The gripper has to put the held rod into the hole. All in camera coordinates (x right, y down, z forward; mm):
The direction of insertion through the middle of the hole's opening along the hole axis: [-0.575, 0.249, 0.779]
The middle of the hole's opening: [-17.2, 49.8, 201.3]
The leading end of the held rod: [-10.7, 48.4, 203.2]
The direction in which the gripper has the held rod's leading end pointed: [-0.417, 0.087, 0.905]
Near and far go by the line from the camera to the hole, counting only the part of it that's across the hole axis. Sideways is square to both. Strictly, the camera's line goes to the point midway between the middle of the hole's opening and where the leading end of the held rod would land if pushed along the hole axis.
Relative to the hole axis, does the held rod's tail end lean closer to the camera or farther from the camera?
closer
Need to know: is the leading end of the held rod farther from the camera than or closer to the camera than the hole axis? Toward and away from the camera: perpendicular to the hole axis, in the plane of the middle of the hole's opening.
farther
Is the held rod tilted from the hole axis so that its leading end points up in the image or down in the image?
up
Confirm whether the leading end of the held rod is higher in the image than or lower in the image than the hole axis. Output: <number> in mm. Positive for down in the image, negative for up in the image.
-1.1
